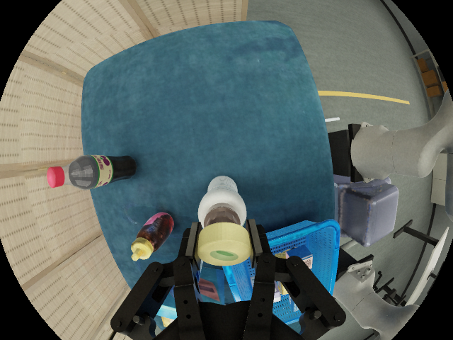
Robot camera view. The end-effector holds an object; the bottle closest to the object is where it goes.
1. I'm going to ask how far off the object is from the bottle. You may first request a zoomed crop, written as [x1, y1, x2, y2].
[170, 170, 280, 280]
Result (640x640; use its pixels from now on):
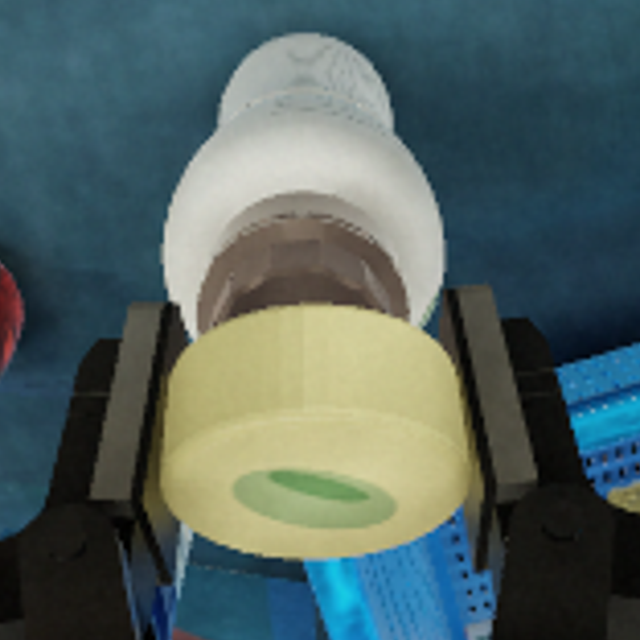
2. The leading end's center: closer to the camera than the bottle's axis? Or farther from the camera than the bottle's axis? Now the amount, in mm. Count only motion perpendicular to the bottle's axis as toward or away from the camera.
closer, 12 mm
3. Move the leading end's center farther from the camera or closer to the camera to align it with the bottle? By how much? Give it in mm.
farther, 12 mm
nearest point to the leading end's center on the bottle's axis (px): (301, 459)
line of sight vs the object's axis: 55.3°
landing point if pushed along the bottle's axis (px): (312, 292)
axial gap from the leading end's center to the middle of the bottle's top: 37 mm
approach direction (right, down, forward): [-0.02, -0.08, 1.00]
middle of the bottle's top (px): (303, 353)
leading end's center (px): (313, 389)
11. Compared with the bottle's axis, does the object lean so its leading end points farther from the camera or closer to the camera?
closer
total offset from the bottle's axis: 12 mm
